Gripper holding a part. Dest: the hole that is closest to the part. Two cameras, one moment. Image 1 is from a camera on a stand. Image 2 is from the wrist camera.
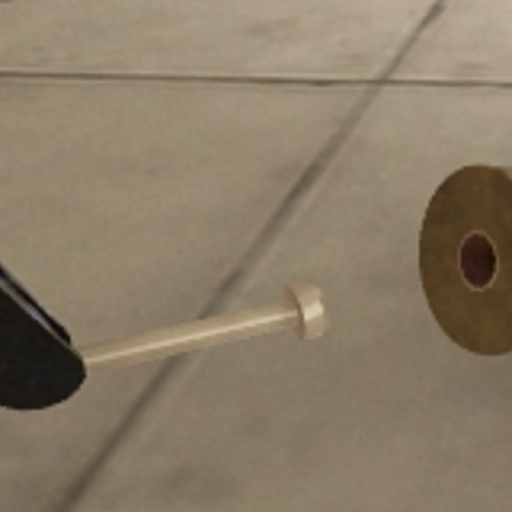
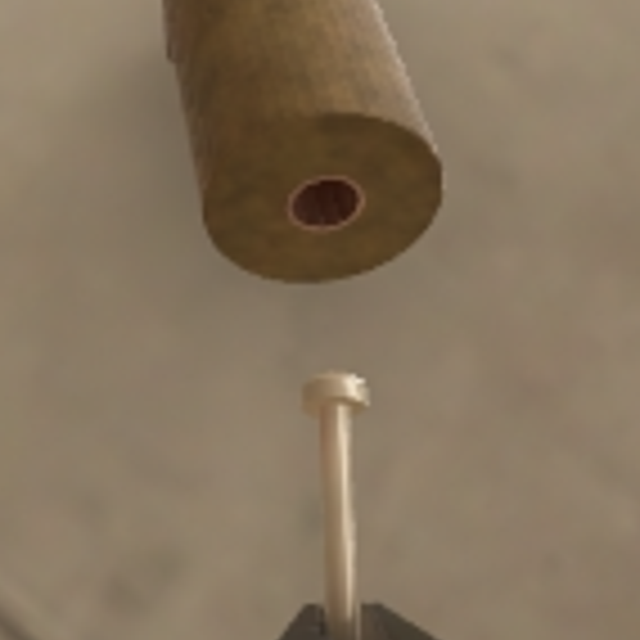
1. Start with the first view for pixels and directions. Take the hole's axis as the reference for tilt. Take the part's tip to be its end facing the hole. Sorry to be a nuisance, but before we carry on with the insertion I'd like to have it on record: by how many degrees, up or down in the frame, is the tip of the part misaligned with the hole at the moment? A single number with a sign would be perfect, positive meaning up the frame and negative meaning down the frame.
+9.2°
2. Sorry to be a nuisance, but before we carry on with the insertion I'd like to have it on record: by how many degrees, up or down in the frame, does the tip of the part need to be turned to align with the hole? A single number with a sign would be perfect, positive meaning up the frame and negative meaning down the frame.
-9.2°
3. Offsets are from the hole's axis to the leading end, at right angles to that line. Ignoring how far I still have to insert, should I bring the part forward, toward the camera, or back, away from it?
I should bring it forward.
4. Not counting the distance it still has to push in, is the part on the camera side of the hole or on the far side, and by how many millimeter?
On the far side, 6.4 mm.
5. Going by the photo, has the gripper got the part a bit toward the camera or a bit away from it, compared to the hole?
A bit away from the camera, 6.4 mm.
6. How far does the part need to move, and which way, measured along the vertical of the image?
5.7 mm toward the top
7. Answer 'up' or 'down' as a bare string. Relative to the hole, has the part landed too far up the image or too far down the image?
down
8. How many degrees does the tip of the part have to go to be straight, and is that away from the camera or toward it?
13.2°, away from the camera
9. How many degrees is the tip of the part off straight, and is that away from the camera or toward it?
13.2°, toward the camera
